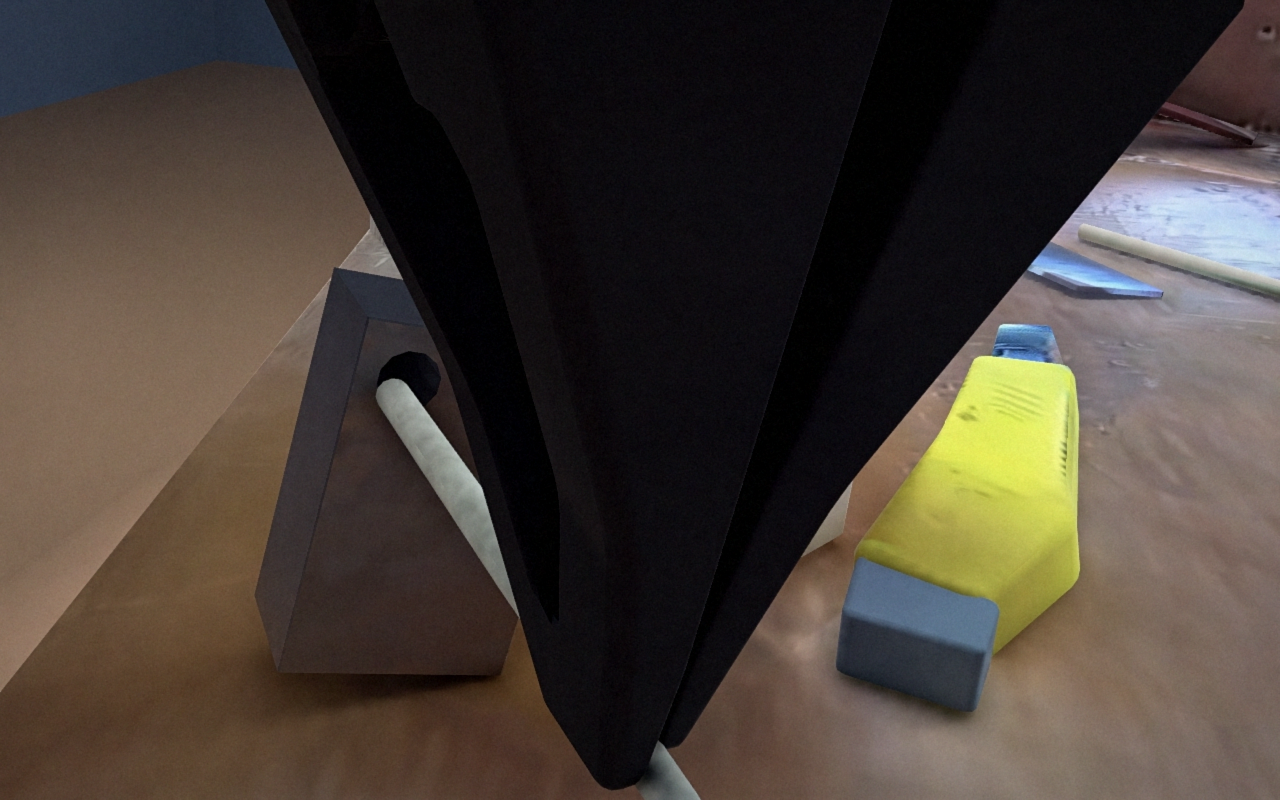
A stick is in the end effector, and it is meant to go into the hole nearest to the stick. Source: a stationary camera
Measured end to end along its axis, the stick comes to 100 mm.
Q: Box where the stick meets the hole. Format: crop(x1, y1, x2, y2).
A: crop(270, 280, 470, 480)
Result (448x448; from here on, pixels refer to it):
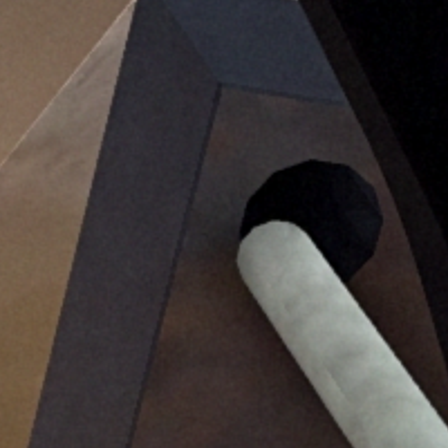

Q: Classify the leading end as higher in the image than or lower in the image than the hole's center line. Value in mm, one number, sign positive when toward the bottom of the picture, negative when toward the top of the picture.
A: +0.8

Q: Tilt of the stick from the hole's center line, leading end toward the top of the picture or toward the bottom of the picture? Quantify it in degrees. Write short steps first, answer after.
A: Leading end at (274, 255)
20 mm back along its center line: (369, 392)
If it were straight, that would be at (363, 395)
The difference has a component of 1.8 px toward the top of the picture
At about 15.53 px/mm, that's 1.8 / 15.53 = 0.1 mm
Its rear end leans asin(0.1 / 20) = 0° that way
Answer: 0°
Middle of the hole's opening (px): (311, 227)
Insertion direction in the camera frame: [-0.42, -0.40, 0.82]
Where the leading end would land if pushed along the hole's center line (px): (268, 247)
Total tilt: 1°
